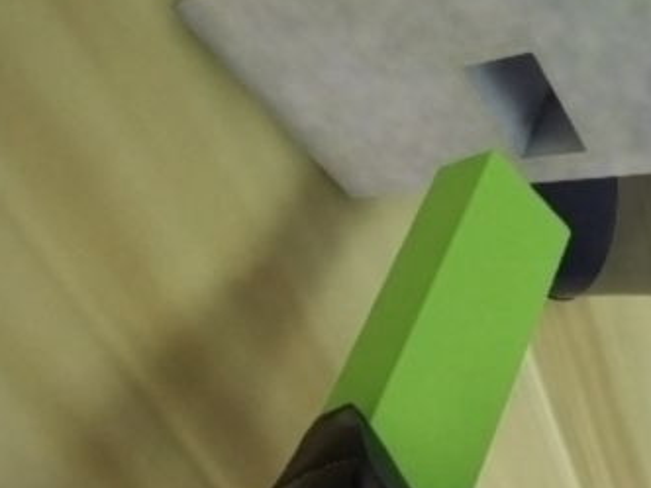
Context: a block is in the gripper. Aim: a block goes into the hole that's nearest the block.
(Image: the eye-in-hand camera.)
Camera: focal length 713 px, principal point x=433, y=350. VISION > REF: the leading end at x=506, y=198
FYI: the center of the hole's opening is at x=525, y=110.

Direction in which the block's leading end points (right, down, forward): [0.37, -0.86, 0.35]
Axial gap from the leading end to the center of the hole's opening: 17 mm

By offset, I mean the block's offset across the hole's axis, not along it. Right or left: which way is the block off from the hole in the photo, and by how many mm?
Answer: Right, 3 mm

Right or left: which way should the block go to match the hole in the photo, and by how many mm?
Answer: Left, 3 mm

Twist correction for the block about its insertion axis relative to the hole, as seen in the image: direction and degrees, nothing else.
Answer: clockwise 11°

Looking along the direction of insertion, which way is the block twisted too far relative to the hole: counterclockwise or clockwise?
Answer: counterclockwise

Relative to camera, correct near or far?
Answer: Near
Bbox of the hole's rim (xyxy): [460, 51, 587, 159]
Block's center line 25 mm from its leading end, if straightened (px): x=458, y=314
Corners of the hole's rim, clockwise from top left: x=460, y=67, x=532, y=51, x=587, y=151, x=519, y=159
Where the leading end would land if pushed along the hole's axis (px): x=535, y=128
